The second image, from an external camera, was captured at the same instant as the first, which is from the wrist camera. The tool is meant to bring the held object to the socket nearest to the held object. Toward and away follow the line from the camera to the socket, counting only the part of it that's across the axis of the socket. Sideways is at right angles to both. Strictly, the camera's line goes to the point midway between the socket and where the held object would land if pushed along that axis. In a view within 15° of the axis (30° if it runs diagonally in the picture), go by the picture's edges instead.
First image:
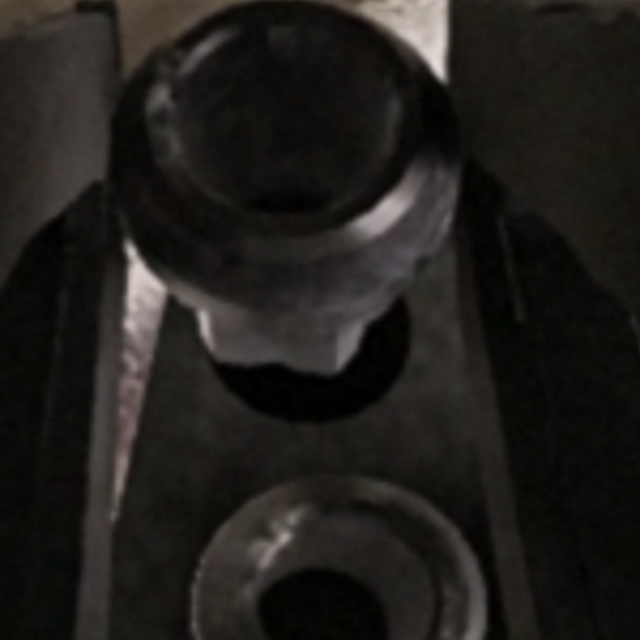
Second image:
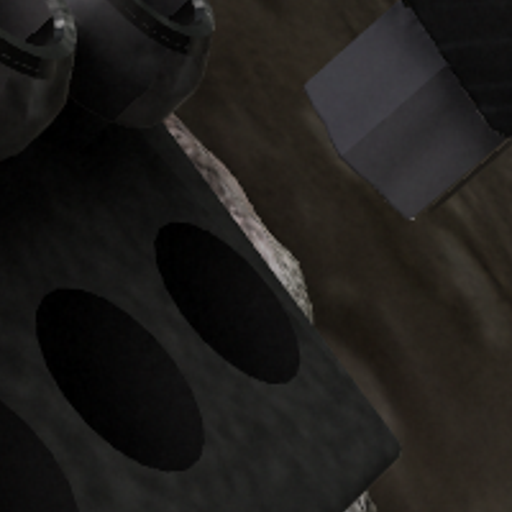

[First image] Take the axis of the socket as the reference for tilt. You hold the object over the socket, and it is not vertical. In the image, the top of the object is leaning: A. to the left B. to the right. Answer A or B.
A
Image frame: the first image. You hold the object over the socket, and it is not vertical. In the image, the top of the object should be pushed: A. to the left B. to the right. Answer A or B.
B
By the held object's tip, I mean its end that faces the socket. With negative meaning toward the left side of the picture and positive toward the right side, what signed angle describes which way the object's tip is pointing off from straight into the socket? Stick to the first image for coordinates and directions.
+4°
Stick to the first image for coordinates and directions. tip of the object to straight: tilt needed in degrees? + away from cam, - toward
-2°
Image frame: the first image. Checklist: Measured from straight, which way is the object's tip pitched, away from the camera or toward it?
The tip is pitched 2° away from the camera.
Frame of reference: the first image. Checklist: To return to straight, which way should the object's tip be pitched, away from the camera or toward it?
The tip should be pitched 2° toward the camera.
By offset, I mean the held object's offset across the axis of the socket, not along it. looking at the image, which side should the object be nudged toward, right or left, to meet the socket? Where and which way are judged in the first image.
right
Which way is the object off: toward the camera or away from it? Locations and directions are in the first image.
Toward the camera, 2.9 mm.
